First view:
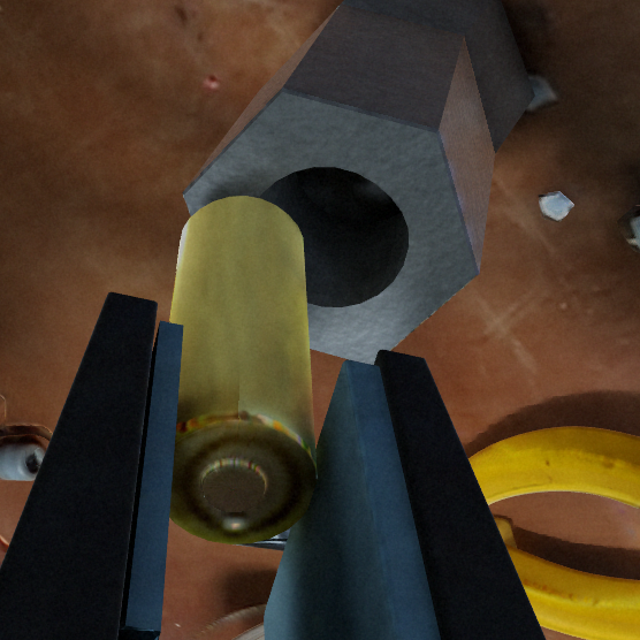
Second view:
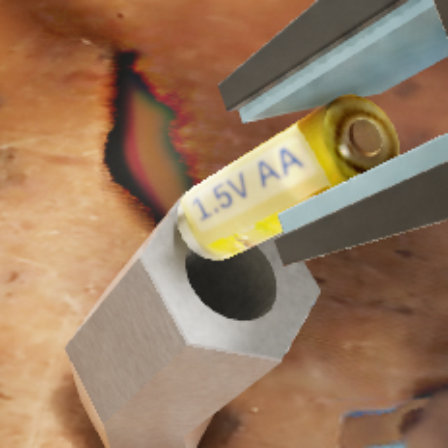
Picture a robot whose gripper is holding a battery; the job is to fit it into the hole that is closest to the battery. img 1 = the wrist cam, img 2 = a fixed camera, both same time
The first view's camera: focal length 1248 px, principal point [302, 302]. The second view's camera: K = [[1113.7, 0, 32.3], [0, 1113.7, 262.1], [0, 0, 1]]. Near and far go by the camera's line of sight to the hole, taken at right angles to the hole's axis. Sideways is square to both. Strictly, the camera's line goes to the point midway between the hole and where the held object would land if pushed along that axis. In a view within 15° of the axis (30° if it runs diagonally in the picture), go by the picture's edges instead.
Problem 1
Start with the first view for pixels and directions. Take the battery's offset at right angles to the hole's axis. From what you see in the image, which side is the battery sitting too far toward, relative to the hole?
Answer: The left
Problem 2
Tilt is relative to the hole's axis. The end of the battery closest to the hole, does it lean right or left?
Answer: It leans left.
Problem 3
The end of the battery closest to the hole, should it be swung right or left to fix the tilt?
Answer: It should be swung right.
